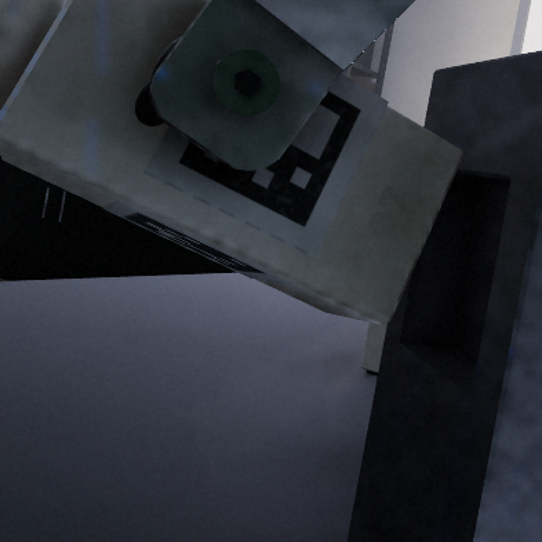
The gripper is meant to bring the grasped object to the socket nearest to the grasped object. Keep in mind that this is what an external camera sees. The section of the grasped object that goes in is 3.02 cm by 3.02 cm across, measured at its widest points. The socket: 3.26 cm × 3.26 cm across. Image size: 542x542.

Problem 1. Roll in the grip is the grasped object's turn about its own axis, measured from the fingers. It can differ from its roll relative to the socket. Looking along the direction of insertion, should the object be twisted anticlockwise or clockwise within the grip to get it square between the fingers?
clockwise
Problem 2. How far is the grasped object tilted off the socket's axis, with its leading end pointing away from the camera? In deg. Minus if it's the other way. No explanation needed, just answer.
2
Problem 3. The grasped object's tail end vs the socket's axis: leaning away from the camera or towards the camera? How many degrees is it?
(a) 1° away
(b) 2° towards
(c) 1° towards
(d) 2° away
b
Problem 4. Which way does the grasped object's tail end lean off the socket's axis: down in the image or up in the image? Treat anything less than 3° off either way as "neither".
up
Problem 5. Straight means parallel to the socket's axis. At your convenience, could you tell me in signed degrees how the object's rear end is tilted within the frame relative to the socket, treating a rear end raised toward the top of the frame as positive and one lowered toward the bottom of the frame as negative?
+18°
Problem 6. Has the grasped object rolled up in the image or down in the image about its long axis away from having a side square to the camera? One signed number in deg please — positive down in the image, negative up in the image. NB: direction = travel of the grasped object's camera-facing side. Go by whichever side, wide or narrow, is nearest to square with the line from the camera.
-11
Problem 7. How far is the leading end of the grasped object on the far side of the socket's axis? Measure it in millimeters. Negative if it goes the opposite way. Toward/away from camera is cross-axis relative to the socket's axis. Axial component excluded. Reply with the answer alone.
9
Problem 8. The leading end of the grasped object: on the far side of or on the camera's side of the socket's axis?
far side
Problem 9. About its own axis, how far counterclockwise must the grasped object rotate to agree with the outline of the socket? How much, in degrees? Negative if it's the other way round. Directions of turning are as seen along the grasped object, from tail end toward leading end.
-9
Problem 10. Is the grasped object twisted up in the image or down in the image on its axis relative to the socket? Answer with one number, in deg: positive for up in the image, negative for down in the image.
9
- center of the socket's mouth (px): [449, 268]
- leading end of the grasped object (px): [392, 238]
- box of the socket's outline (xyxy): [399, 165, 512, 396]
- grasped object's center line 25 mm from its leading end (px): [260, 168]
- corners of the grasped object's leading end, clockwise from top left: [394, 168], [467, 151], [389, 327], [327, 314]
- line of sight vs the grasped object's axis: 71°
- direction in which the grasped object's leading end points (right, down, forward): [0.81, 0.45, 0.36]
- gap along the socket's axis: 7 mm
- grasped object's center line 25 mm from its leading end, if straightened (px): [244, 214]
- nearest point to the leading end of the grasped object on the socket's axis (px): [406, 262]
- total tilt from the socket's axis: 18°
